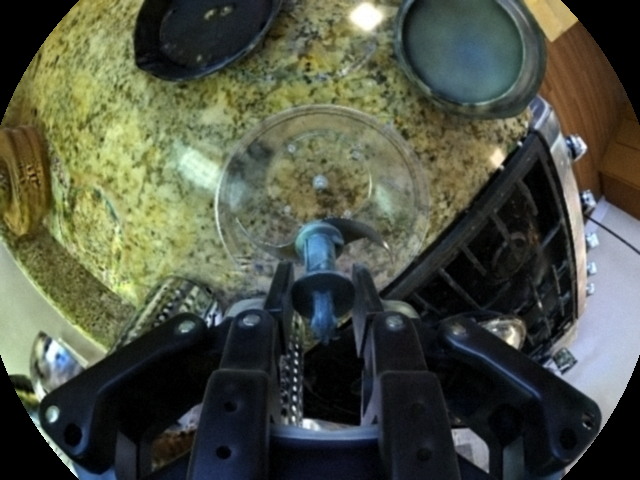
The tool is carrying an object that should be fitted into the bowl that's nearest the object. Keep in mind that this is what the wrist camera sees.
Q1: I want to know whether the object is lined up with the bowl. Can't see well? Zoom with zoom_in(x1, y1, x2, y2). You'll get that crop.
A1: zoom_in(110, 50, 500, 440)
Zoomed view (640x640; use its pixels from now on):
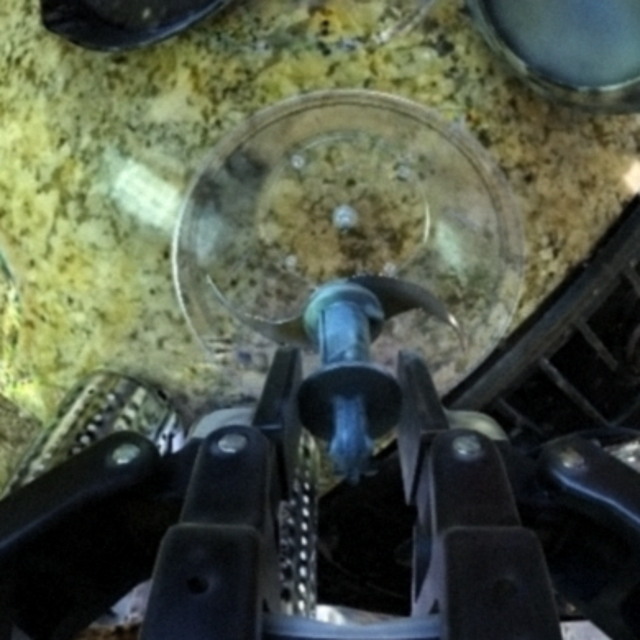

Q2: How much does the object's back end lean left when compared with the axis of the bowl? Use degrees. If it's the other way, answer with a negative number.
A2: +1.3

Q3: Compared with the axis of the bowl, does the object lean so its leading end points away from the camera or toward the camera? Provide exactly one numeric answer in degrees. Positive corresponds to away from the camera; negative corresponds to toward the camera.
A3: -0.4

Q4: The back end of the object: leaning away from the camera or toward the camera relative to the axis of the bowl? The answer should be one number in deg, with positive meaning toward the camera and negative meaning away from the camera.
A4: -0.4

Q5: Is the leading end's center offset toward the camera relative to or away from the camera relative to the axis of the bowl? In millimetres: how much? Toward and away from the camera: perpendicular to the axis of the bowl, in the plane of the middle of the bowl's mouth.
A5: Away, 10.5 mm

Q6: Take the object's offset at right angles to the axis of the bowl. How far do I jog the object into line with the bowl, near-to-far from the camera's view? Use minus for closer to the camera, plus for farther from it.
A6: -10.5 mm

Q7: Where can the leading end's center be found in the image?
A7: (343, 308)

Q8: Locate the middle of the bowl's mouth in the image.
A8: (350, 281)

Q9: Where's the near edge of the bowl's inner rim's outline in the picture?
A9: (337, 96)

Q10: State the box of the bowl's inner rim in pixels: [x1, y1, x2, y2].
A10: [178, 97, 516, 414]

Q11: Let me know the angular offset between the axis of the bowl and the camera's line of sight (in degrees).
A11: 23.2°

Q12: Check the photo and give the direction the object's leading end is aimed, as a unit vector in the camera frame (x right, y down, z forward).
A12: [0.00, -0.47, 0.88]

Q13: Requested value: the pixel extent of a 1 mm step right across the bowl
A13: 2.7

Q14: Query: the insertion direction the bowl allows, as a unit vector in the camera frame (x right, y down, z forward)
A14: [-0.03, -0.46, 0.89]

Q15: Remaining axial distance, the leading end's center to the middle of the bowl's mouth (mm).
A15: 0.7 mm

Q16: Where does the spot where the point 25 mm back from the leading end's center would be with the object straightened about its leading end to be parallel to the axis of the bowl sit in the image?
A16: (345, 344)

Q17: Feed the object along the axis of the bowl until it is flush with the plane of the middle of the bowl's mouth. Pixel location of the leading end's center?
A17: (343, 308)
